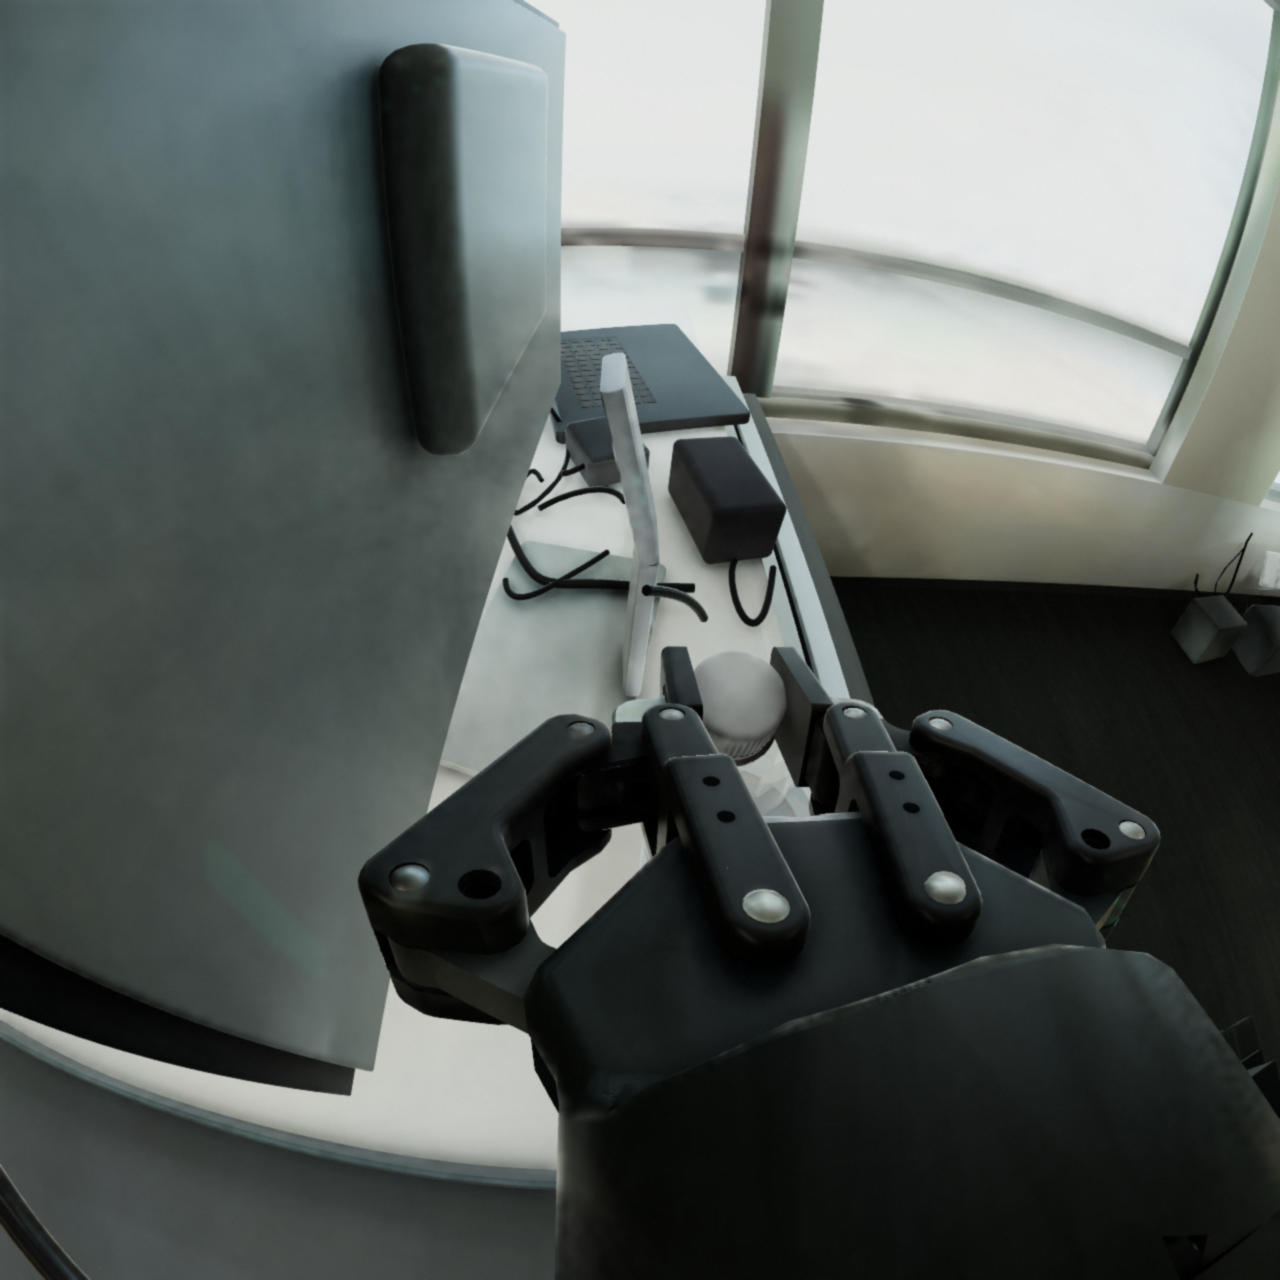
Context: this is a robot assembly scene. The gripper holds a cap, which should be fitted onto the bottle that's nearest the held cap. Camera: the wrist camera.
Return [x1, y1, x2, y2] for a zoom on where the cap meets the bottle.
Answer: [570, 610, 820, 860]
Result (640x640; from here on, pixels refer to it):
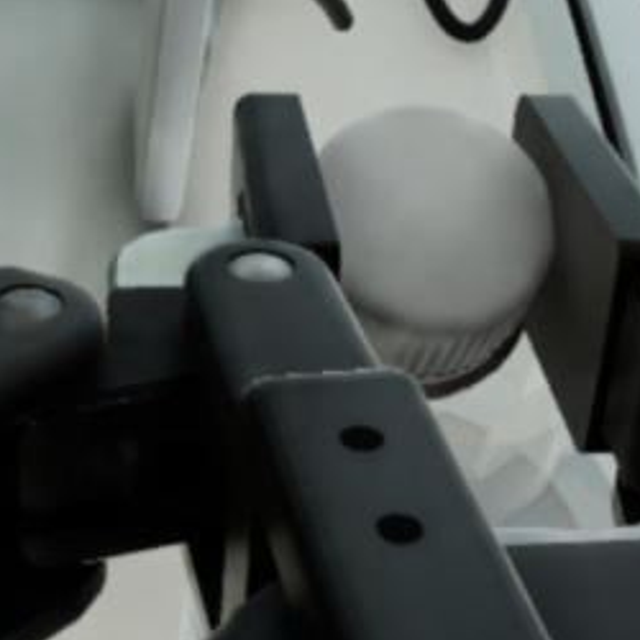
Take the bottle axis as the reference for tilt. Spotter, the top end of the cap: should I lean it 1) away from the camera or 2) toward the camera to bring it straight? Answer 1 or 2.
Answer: 1
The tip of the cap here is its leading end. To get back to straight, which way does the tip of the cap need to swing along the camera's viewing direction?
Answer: Toward the camera
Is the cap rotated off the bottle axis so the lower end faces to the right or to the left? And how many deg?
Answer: left, 4°
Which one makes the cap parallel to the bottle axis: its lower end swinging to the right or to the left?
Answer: right
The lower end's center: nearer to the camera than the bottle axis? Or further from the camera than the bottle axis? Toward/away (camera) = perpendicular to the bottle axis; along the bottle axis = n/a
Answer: nearer
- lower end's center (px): (403, 282)
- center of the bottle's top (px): (472, 348)
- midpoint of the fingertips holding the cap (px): (399, 174)
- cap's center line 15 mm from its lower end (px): (429, 217)
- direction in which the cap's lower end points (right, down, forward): [-0.05, 0.54, 0.84]
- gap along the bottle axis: 18.5 mm
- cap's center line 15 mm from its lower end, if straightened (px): (425, 194)
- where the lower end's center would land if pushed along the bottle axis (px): (378, 376)
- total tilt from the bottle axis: 11°
